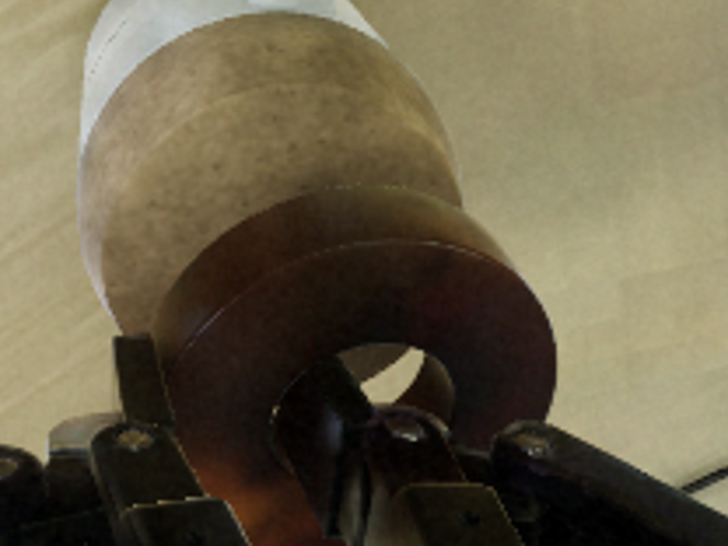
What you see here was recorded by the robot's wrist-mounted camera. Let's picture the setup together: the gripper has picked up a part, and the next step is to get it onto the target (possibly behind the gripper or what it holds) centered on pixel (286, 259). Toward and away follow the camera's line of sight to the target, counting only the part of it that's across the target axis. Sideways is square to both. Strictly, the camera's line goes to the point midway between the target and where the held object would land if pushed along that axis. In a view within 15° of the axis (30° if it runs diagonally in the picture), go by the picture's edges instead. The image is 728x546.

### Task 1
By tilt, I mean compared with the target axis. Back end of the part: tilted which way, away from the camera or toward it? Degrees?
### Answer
Away from the camera, 3.2°
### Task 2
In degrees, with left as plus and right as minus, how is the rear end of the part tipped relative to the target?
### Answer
-2.2°
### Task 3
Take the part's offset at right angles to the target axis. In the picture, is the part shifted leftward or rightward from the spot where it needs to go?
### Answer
It's shifted rightward.
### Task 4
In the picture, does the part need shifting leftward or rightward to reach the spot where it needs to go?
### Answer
It needs shifting leftward.
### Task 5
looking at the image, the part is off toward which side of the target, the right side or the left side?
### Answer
the right side
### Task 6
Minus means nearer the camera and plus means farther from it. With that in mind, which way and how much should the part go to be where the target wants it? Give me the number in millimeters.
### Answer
-12.8 mm
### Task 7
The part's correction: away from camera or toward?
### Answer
Toward the camera.
